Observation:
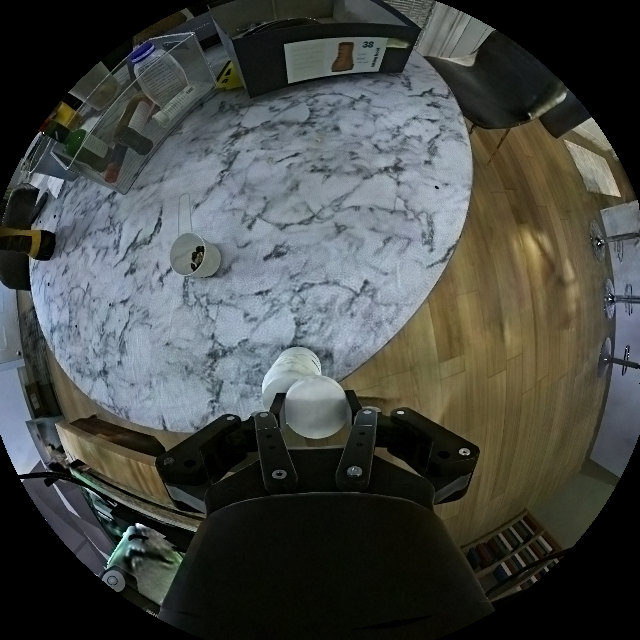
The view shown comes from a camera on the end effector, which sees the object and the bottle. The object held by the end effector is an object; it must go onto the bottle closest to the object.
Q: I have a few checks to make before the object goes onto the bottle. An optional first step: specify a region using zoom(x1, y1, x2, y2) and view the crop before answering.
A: zoom(220, 310, 410, 500)
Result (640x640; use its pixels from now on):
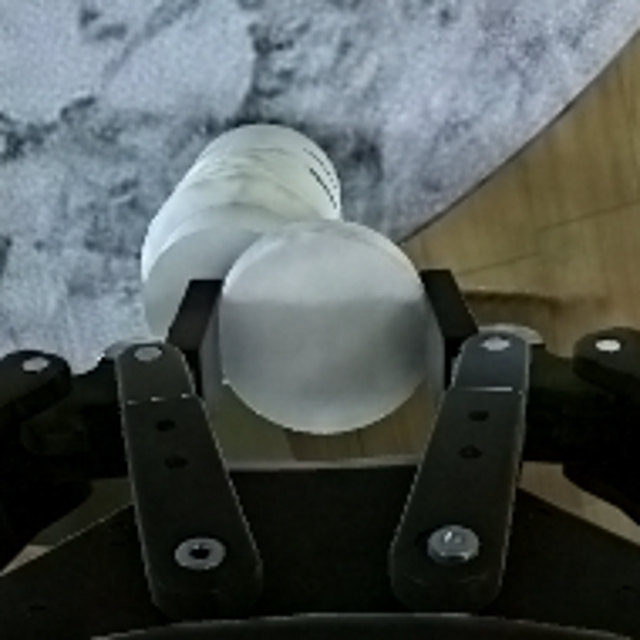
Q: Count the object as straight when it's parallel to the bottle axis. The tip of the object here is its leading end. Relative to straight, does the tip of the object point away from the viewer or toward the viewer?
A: away
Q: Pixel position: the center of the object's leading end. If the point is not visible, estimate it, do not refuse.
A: (323, 318)
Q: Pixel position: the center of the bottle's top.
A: (230, 309)
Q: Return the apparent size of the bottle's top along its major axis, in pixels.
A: 177 px
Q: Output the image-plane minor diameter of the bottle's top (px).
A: 155 px
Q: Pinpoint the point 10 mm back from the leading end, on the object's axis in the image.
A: (323, 334)
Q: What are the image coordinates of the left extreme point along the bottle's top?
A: (142, 292)
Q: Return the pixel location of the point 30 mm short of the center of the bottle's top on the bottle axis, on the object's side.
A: (211, 372)
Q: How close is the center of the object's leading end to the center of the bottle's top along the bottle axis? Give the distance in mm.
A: 3 mm
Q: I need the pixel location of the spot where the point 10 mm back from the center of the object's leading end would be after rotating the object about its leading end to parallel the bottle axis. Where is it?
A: (323, 338)
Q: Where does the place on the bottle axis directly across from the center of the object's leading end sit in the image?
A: (228, 314)
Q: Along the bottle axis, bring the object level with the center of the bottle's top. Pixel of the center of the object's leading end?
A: (323, 313)
